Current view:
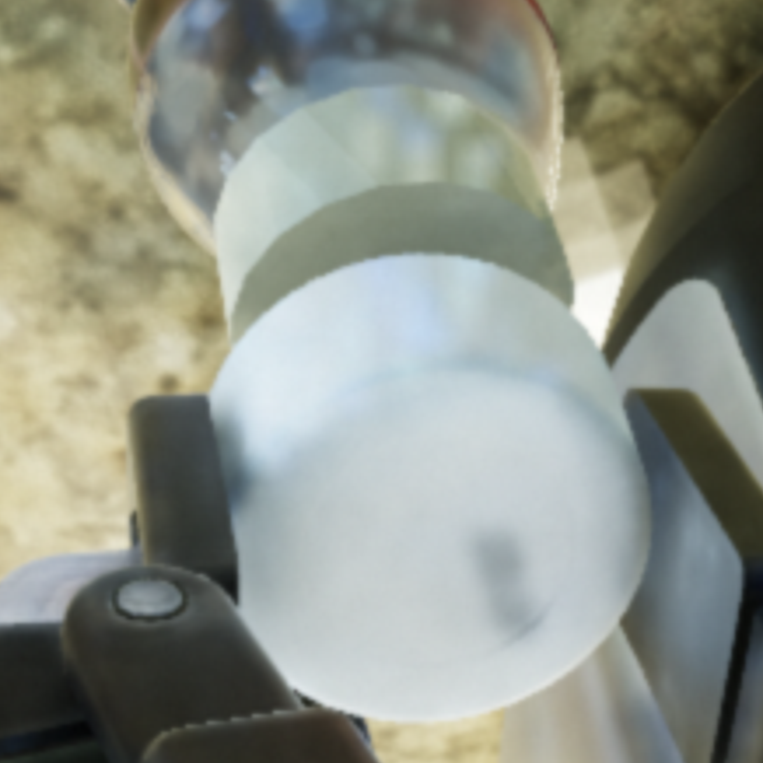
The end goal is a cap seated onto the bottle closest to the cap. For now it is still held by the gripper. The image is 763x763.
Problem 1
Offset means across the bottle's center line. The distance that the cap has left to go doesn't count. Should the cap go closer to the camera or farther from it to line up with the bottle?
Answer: Closer
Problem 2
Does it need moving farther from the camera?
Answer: No.
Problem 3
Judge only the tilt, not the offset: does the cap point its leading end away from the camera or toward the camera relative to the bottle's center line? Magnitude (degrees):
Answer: Away, 15°
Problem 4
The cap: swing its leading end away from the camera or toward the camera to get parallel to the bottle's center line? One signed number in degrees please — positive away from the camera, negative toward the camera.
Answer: -15
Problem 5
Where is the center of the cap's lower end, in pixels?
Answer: (411,445)
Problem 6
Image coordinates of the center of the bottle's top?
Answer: (403,322)
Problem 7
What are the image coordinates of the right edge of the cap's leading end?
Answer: (615,396)
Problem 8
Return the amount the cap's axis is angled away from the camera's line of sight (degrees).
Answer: 32°
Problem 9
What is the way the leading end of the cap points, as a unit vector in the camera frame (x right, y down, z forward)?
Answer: [0.01, -0.55, 0.83]
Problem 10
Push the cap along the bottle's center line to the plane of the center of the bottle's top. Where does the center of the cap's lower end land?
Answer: (388,350)
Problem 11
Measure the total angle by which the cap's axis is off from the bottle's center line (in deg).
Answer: 15°
